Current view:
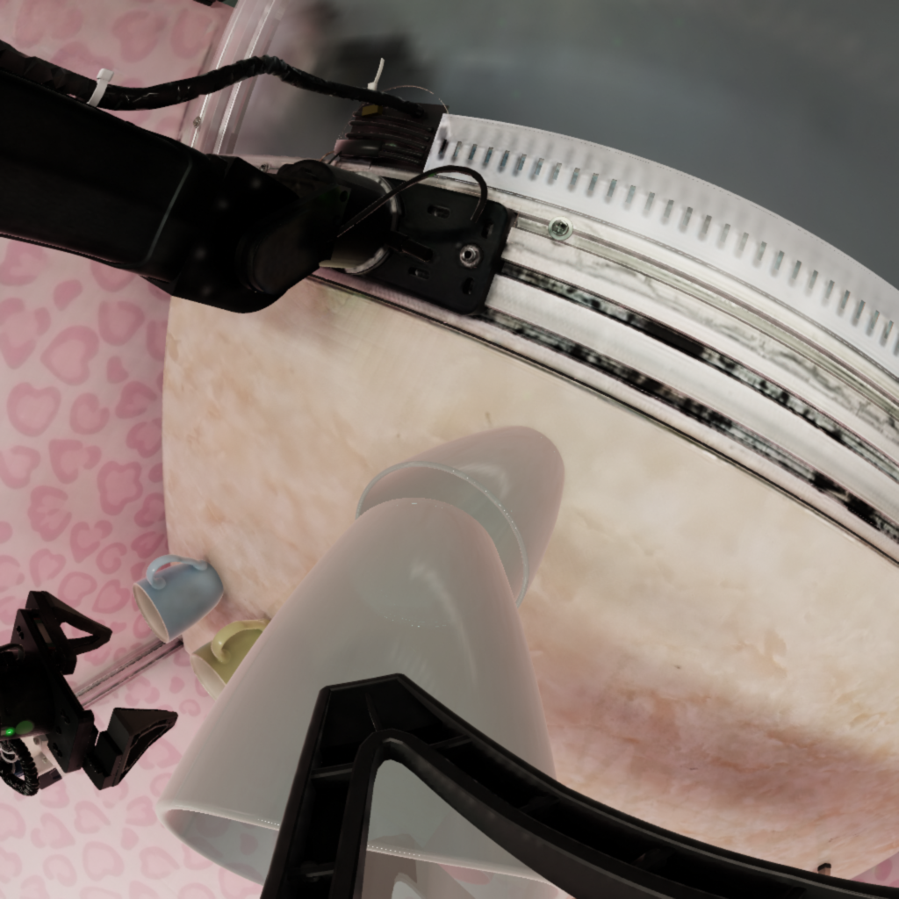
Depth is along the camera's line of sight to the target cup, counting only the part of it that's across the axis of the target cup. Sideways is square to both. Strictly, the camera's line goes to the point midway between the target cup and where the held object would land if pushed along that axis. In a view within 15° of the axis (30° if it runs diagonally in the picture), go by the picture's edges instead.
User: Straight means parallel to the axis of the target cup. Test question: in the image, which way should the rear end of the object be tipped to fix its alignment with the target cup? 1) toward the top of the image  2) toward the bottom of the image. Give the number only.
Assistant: 1
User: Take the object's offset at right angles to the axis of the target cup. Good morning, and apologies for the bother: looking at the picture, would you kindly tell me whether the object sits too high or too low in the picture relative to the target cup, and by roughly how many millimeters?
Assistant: Too high, by 1 mm
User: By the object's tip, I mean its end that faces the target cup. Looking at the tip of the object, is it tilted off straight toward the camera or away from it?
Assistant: Away
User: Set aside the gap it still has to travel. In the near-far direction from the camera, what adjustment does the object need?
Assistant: Move it farther from the camera.
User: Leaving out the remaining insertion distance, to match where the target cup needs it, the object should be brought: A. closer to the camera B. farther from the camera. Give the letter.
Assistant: B
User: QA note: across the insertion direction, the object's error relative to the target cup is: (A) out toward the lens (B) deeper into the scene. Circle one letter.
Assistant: A
